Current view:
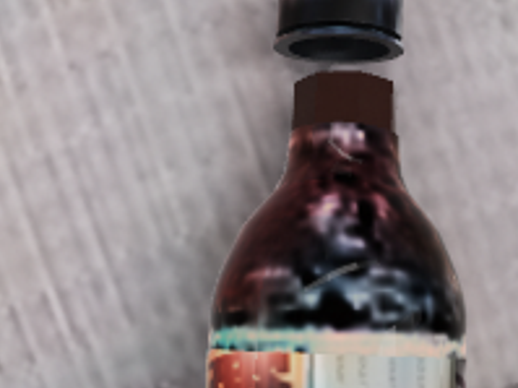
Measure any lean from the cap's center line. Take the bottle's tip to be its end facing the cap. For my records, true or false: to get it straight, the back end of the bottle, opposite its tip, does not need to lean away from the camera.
False

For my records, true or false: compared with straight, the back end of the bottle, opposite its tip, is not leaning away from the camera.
True

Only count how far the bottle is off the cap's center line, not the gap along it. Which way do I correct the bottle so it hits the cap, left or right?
left

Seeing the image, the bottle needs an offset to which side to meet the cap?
The left
